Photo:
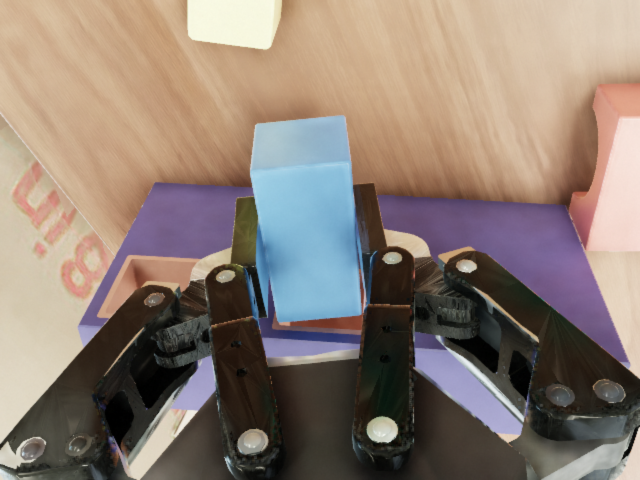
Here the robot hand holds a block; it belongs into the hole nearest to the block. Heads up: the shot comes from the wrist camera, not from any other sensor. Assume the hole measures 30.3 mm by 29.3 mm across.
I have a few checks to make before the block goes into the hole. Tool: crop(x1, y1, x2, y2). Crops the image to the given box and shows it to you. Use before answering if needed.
crop(120, 110, 410, 400)
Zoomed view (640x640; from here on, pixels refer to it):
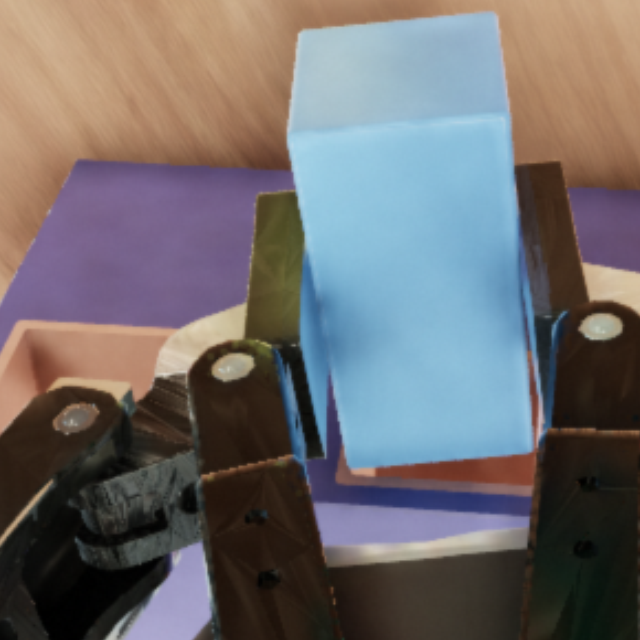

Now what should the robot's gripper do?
Tilt the block's tail end 6 deg to the right, pivoting on its leading end. Twist it 6 deg clockwise, as seen from its tail end. Shift the block 2 mm to the right. Then slide it straight in.

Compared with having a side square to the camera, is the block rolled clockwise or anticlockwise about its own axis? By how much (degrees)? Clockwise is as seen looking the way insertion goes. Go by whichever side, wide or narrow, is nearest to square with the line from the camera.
clockwise, 3 deg

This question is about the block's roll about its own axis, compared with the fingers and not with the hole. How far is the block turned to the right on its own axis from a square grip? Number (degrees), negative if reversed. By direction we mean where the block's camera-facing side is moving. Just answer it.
-1

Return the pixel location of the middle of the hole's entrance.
[451, 414]

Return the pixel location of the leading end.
[438, 399]

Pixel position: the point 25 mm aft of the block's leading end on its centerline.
[422, 275]

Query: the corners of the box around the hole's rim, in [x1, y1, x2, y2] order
[349, 349, 543, 487]

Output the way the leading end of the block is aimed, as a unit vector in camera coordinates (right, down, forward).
[0.09, 0.79, 0.61]

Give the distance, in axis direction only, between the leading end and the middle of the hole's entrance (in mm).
3 mm

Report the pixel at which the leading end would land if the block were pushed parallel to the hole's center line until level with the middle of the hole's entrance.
[438, 415]

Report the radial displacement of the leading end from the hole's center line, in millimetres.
2 mm
